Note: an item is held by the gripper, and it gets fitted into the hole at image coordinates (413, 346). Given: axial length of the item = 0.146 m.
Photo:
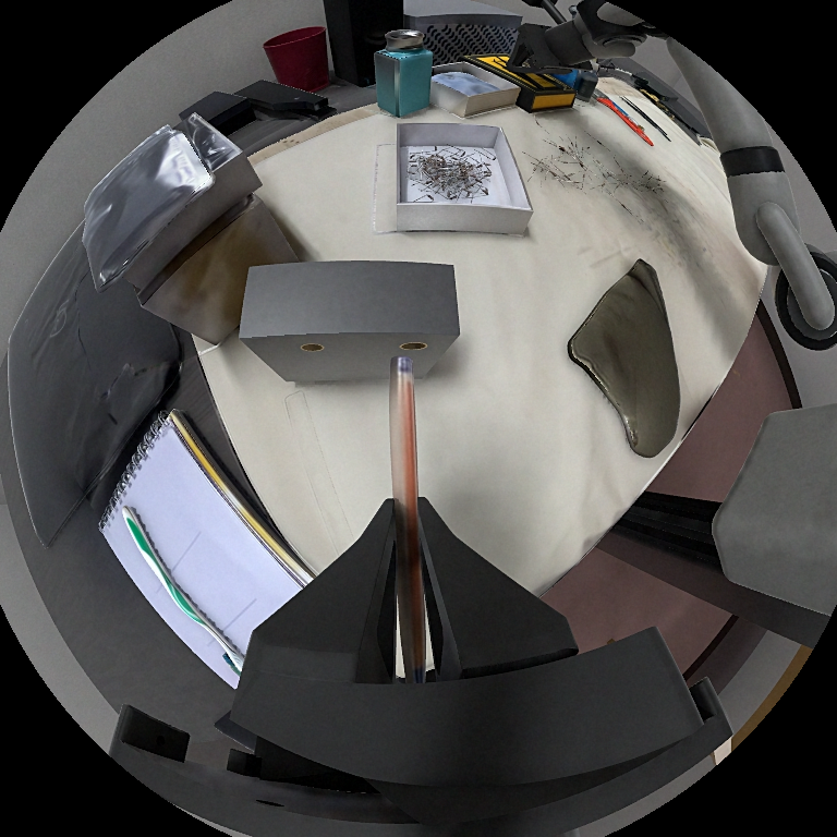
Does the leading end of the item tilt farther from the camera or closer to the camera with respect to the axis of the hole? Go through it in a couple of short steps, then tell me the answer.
If it were straight, the item would be seen about 74° from end-on
It's seen about 64° from end-on
Its tail end leans 74 - 64 = 10° closer to the camera, so its leading end points farther from the camera
Answer: farther

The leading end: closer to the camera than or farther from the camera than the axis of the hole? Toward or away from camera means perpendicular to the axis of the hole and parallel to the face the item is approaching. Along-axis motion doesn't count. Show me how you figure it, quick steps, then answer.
Leading end at [401, 359], hole at [413, 346]
Gap along the axis ≈ 11.4 mm
Pushed straight in, it lands at [400, 334]
Its miss has a component of 12.4 px closer to the camera
Scale that way ≈ 0.72 px/mm
Offset = 12.4 / 0.72 = 17.2 mm
Answer: closer

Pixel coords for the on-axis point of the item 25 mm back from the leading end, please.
[403, 418]

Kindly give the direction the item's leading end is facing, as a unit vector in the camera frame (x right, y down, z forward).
[-0.04, -0.97, 0.26]

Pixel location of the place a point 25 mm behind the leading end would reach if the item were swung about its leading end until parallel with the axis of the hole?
[403, 419]
